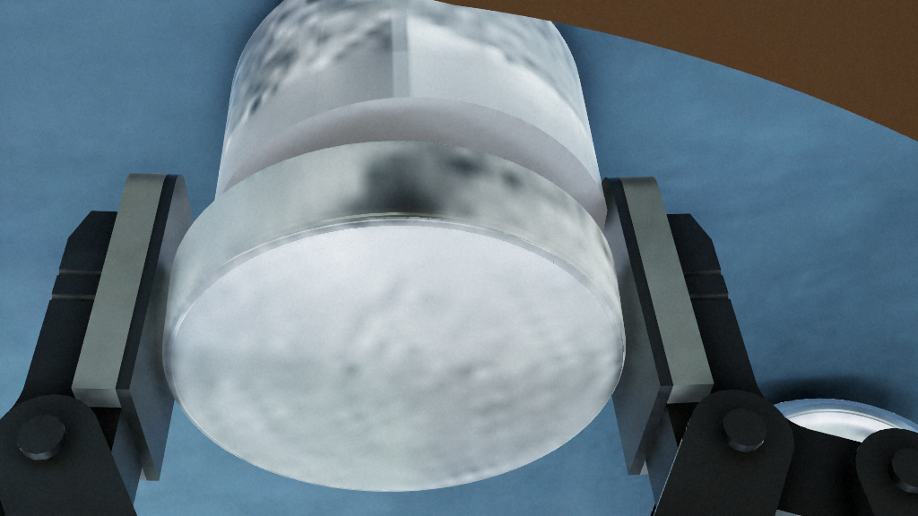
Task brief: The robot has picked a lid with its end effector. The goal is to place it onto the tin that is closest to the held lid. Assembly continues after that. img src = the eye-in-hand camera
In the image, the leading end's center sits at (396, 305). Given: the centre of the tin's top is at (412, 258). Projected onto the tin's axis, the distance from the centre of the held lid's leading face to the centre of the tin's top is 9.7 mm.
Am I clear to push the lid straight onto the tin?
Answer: No. Swing the lid's back end 3° closer to the camera, pivoting on its leading end. Shift the lid 2 mm right and 1 mm farther from the camera. Then push it straight on.
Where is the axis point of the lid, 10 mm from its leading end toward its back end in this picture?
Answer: (397, 363)
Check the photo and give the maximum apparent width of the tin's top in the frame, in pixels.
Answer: 399 px
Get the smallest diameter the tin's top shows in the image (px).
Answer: 282 px
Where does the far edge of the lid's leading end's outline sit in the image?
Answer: (400, 428)
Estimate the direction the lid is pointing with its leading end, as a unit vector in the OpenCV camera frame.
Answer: [-0.05, -0.74, 0.67]
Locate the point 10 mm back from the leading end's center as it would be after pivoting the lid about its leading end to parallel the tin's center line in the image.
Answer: (397, 361)
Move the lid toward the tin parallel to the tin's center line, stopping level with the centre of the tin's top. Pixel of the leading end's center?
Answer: (395, 256)
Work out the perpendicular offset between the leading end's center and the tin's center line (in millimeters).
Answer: 3 mm
